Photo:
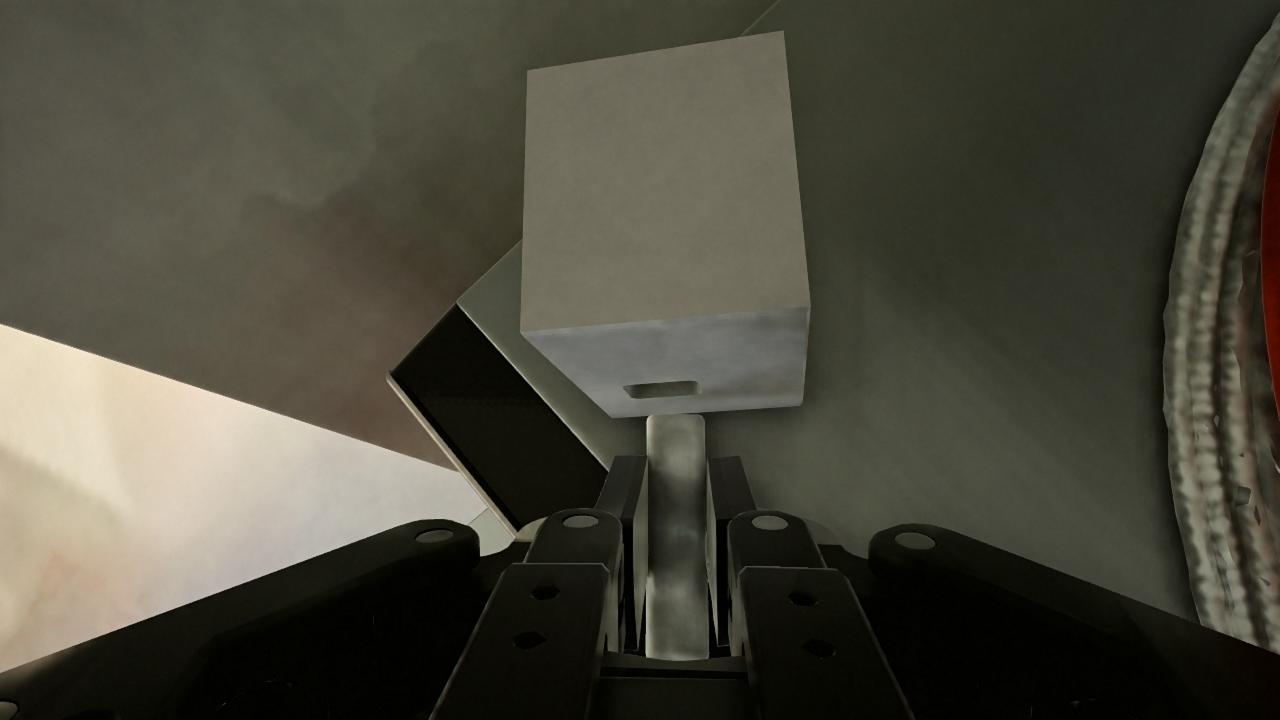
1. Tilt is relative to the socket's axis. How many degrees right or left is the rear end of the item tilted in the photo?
2° left.
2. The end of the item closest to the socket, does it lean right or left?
It leans right.
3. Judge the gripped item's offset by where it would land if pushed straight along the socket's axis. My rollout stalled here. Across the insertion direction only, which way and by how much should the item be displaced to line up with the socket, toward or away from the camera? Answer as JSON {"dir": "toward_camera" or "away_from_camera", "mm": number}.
{"dir": "toward_camera", "mm": 3.2}
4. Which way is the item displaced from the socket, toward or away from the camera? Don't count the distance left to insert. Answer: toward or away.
away
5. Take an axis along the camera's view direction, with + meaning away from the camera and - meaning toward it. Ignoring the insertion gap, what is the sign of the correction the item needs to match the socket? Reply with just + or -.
-
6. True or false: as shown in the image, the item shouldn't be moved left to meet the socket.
False
